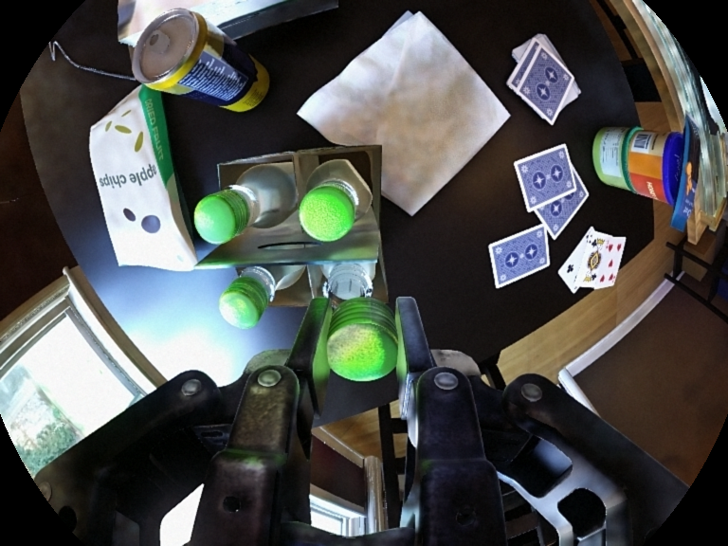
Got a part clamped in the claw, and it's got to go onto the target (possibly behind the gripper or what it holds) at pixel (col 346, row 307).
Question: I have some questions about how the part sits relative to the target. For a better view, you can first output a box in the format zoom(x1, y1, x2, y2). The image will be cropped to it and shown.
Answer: zoom(240, 210, 440, 410)
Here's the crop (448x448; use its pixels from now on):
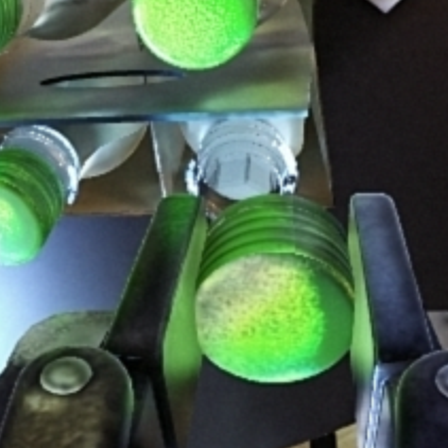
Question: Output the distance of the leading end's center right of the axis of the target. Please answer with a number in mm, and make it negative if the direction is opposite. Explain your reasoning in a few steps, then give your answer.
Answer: Leading end at (274, 259), target at (238, 218)
Gap along the axis ≈ 35.1 mm
Pushed straight on, it lands at (272, 167)
Its miss has a component of 32.4 px right
Scale that way ≈ 4.44 px/mm
Offset = 32.4 / 4.44 = 7.3 mm
=> 7.3
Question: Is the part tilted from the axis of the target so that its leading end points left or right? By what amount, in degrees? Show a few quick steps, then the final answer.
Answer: Leading end at (274, 259)
10 mm back along its center line: (274, 294)
If it were straight, that would be at (275, 296)
The difference has a component of 1.0 px left
At about 6.45 px/mm, that's 1.0 / 6.45 = 0.2 mm
Its tail end leans asin(0.2 / 10) = 1° that way, so its leading end points right
=> 1° right
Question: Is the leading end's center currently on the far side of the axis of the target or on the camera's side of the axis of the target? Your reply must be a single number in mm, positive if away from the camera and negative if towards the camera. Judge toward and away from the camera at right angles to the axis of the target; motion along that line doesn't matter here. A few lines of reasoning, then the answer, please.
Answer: Leading end at (274, 259), target at (238, 218)
Gap along the axis ≈ 35.1 mm
Pushed straight on, it lands at (272, 167)
Its miss has a component of 52.3 px towards the camera
Scale that way ≈ 3.88 px/mm
Offset = 52.3 / 3.88 = 13.5 mm
=> -13.5
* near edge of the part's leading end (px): (278, 191)
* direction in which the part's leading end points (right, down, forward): [0.00, -0.38, 0.93]
